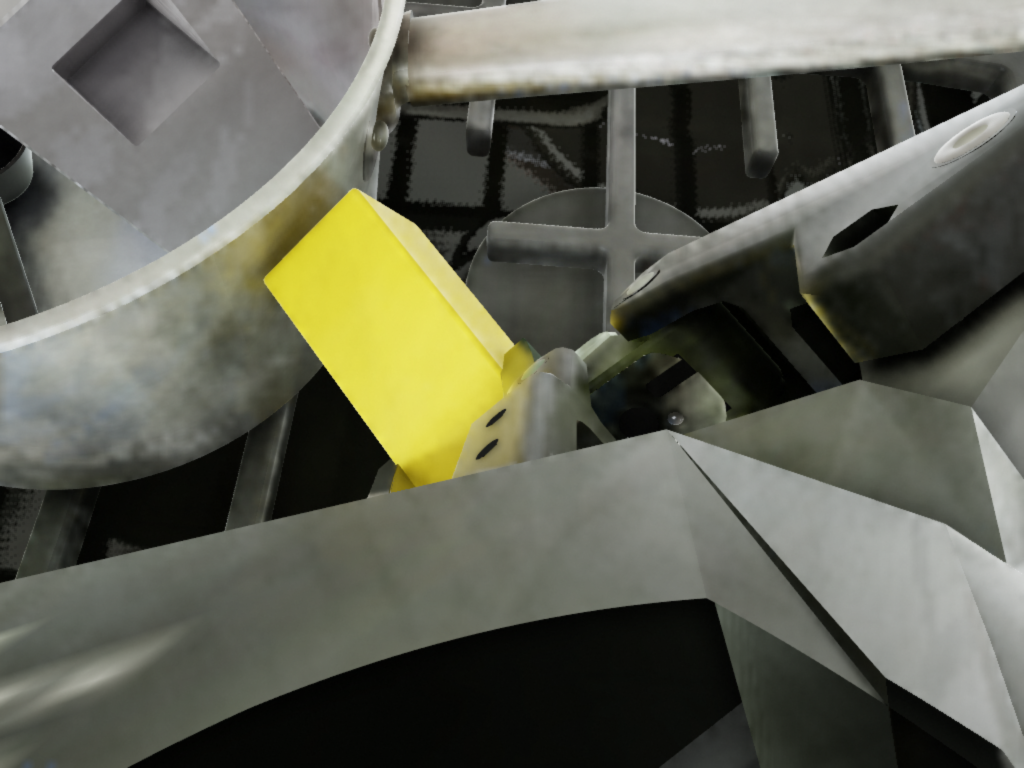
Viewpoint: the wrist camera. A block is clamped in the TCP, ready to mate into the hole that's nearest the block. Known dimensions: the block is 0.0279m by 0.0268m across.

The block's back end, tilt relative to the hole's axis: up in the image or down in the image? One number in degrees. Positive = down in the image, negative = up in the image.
10

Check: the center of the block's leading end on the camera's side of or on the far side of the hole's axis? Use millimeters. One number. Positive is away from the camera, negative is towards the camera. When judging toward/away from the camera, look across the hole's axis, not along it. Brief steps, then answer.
Leading end at (342, 249), hole at (142, 66)
Gap along the axis ≈ 67.0 mm
Pushed straight in, it lands at (157, 84)
Its miss has a component of 23.3 px away from the camera
Scale that way ≈ 3.69 px/mm
Offset = 23.3 / 3.69 = 6.3 mm
So: 6.3

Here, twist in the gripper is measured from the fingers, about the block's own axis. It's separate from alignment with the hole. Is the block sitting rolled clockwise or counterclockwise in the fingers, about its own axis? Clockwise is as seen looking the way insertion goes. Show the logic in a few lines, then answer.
Across its leading end, its midline runs from (299, 292) to (386, 204)
Square in the fingers, that would run from (296, 291) to (389, 206)
So it's rolled about 5° counterclockwise
So: counterclockwise

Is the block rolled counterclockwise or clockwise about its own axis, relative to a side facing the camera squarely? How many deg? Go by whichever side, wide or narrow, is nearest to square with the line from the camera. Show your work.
Across its leading end, its midline runs from (299, 292) to (386, 204)
Square to the camera, that would run from (291, 287) to (393, 211)
So it's rolled about 16° counterclockwise
So: counterclockwise, 16°

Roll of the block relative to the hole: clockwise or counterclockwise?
counterclockwise

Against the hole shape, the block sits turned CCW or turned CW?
CCW
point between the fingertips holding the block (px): (489, 443)
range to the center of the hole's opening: 21.8 cm
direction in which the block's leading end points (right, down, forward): [-0.60, -0.75, 0.27]
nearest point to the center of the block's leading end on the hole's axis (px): (332, 234)
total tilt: 10°
